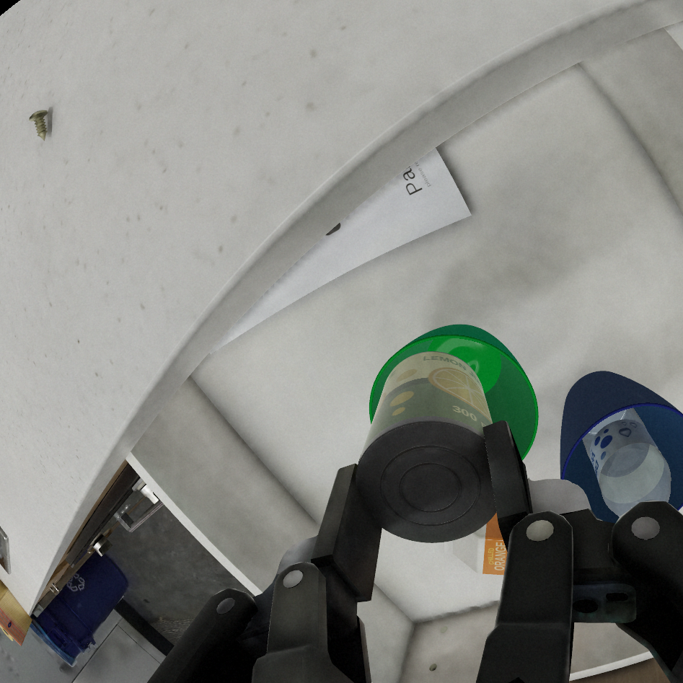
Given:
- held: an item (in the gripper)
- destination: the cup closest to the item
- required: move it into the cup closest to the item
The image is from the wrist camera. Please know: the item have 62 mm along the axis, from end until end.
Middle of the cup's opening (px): (452, 419)
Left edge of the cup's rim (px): (372, 398)
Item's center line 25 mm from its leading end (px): (432, 427)
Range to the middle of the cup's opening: 17.4 cm
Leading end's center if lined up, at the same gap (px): (450, 427)
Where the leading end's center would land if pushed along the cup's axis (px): (435, 392)

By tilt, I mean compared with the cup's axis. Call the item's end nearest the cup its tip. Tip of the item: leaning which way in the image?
Left

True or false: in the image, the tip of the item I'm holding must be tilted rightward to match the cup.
True

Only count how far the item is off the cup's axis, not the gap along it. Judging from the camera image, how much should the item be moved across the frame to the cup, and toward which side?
10.2 mm toward the right

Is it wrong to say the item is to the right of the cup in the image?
Yes

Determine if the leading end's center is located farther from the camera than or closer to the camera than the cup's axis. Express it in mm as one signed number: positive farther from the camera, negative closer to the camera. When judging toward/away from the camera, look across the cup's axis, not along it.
-11.0

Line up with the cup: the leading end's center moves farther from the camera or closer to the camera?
Farther

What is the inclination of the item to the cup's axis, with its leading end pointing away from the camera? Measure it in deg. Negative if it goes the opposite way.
+1
